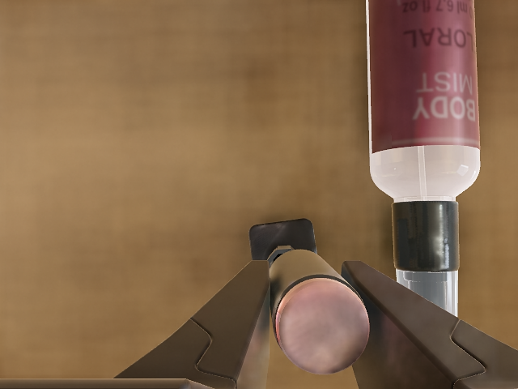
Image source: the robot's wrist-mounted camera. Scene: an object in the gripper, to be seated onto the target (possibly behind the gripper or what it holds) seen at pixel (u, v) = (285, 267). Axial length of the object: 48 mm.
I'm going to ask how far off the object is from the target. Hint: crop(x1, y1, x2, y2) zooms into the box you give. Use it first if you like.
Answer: crop(240, 230, 350, 340)
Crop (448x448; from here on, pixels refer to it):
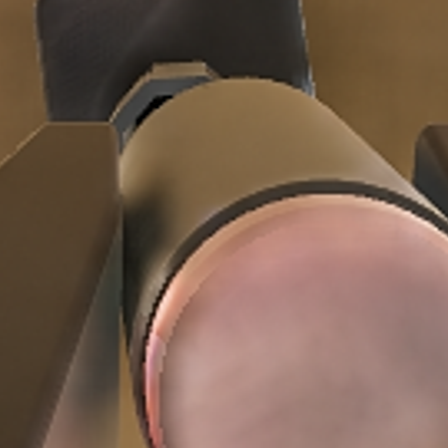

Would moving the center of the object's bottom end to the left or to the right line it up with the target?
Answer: left

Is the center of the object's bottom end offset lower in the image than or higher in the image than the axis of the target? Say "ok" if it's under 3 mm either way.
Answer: ok

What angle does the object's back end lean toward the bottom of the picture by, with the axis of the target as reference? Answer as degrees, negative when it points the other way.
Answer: 3

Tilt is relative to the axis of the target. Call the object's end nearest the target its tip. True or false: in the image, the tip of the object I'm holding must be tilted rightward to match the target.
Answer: True

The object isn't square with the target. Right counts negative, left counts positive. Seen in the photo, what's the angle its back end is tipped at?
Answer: -3°

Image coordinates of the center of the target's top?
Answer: [183, 153]

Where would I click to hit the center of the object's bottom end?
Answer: [243, 211]

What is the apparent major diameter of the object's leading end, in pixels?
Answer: 270 px

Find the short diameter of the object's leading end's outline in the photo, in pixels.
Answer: 266 px

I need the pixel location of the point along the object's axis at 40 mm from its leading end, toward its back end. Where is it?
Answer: [320, 360]

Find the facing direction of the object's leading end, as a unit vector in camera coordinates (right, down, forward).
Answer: [0.00, 0.02, 1.00]

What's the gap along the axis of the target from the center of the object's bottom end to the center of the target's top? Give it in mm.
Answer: Hard to tell when looking along the axis: roughly 22 to 39 mm. A side view would settle it.

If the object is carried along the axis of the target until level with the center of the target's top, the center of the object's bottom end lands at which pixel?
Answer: [230, 171]

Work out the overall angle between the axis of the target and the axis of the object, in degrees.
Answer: 4°

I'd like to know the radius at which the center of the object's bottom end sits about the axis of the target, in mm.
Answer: 3.9 mm
